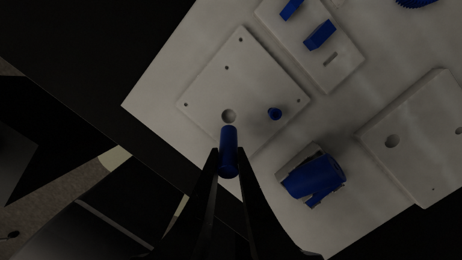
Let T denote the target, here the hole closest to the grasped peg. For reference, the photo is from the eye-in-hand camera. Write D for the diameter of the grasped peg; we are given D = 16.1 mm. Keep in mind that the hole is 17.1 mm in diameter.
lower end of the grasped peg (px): (228, 131)
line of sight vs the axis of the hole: 12 degrees
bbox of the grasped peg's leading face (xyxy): [220, 124, 237, 137]
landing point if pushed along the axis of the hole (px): (229, 122)
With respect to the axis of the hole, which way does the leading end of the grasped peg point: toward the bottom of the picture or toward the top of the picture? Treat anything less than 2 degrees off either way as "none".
up
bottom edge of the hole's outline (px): (228, 123)
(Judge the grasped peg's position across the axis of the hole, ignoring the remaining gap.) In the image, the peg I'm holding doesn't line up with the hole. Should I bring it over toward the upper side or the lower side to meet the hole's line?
upper
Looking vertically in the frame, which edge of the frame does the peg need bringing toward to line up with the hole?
The top edge
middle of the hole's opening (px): (228, 116)
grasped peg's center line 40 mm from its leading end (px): (228, 163)
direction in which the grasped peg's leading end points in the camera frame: [0.00, -0.62, 0.79]
